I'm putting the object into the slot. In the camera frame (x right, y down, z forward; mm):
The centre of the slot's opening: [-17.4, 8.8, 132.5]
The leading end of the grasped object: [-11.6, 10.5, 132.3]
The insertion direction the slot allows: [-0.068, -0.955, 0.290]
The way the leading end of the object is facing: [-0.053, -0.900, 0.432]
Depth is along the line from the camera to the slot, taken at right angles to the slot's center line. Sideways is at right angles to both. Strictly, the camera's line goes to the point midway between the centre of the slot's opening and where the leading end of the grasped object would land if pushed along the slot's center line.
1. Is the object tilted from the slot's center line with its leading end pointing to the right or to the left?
right
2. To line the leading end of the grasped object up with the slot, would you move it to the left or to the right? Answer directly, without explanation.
left
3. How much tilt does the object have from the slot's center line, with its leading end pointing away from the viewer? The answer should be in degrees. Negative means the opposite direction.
9
